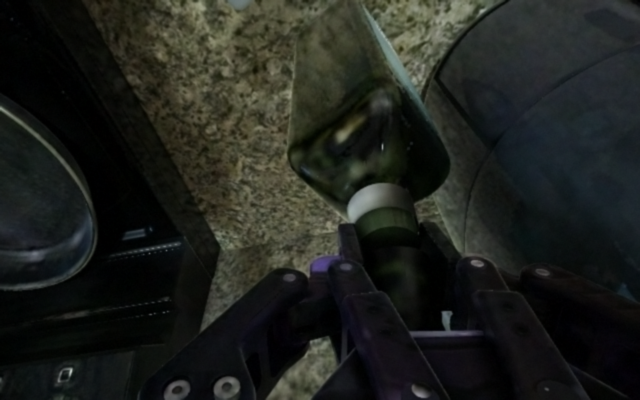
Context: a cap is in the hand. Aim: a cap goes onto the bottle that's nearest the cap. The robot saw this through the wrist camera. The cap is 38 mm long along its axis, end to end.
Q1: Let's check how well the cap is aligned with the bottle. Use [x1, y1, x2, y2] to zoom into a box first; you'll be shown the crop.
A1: [320, 180, 480, 340]
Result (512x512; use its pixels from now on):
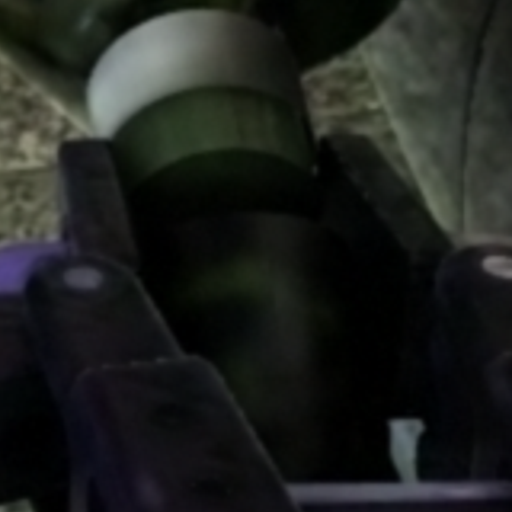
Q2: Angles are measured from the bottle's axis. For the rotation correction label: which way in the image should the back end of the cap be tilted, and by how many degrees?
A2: Right, 3°
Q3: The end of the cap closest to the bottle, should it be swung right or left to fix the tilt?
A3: It should be swung left.
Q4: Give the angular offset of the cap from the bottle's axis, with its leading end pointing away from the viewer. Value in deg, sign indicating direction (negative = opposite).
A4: -12
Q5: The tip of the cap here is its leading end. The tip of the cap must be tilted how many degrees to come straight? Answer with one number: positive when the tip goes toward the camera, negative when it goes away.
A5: -12°
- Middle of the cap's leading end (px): (230, 274)
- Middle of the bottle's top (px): (220, 222)
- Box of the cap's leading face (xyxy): [110, 212, 352, 326]
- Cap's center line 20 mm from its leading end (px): (253, 426)
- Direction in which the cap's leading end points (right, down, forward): [-0.02, -0.79, 0.61]
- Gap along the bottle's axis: 0.9 cm
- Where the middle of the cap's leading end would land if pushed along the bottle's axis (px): (218, 221)
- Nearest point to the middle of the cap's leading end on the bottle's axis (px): (232, 274)
